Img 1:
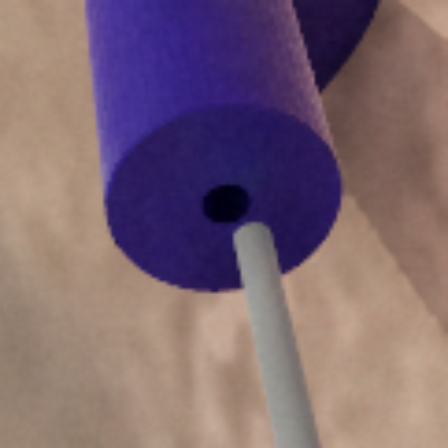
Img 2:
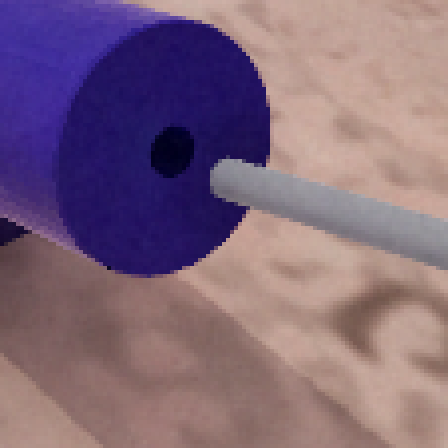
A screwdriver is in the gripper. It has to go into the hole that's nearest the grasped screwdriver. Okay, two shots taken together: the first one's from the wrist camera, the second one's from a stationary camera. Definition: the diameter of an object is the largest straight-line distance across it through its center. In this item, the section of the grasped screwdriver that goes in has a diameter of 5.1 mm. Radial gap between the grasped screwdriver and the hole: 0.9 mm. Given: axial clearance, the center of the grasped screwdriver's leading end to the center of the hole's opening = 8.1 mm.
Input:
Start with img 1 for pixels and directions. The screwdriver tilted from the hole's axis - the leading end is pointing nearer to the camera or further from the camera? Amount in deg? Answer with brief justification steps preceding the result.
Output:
Leading end at (252, 237)
30 mm back along its center line: (285, 385)
If it were straight, that would be at (285, 394)
The difference has a component of 8.2 px nearer to the camera
At about 5.71 px/mm, that's 8.2 / 5.71 = 1.4 mm
Its rear end leans asin(1.4 / 30) = 3° that way, so its leading end points further from the camera
Answer: 3 deg further
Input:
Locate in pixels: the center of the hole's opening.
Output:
(226, 204)
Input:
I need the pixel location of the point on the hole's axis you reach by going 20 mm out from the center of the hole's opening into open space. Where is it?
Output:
(244, 299)
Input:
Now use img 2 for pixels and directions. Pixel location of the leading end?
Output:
(226, 178)
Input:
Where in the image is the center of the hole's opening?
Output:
(172, 151)
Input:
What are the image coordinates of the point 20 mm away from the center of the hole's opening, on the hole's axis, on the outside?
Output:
(278, 191)
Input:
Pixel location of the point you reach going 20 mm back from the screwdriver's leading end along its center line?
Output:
(343, 214)
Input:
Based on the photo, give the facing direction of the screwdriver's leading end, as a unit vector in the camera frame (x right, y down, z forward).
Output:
[-0.76, -0.23, 0.60]
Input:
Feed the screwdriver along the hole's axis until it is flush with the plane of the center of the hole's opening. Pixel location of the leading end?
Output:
(185, 162)
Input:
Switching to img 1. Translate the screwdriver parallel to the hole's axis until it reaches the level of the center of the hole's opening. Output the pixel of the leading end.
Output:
(245, 201)
